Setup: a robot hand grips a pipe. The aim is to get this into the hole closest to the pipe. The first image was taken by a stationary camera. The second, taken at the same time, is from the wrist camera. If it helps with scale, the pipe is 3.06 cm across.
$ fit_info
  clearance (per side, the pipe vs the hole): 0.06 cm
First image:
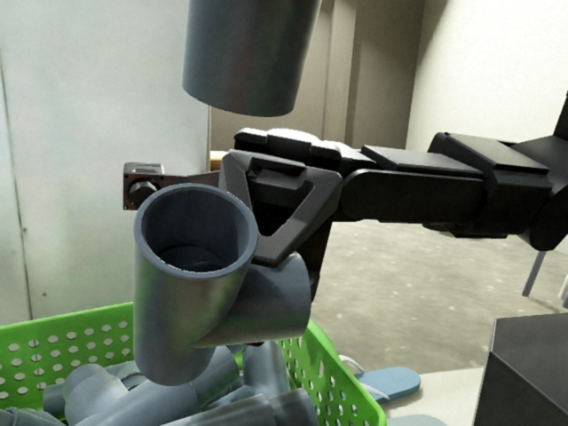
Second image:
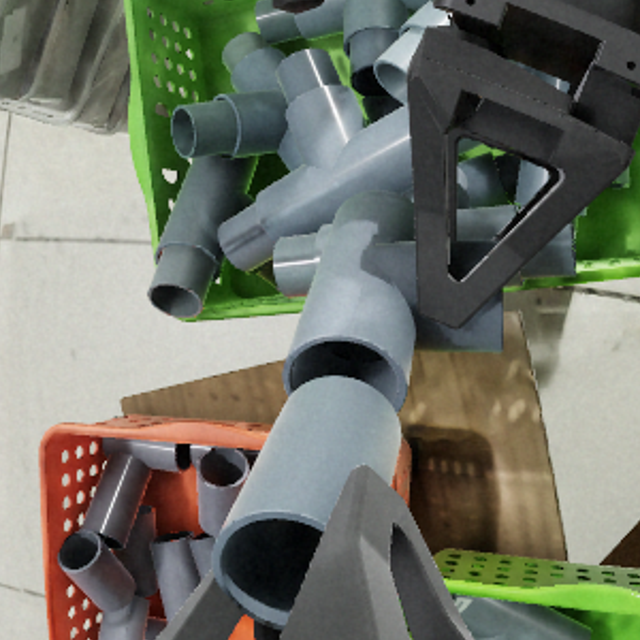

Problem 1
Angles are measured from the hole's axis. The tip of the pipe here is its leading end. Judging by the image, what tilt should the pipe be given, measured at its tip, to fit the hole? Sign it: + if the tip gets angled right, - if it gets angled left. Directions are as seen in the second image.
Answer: -4°

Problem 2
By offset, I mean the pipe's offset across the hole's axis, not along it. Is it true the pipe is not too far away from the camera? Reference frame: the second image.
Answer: Yes

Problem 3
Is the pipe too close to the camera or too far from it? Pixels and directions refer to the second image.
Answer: Too close

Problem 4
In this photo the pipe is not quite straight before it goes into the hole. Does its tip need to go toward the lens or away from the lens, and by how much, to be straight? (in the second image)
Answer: Toward the lens, 14°

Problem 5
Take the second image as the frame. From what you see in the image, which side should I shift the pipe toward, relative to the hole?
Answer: The left

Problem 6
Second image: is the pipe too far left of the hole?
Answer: no
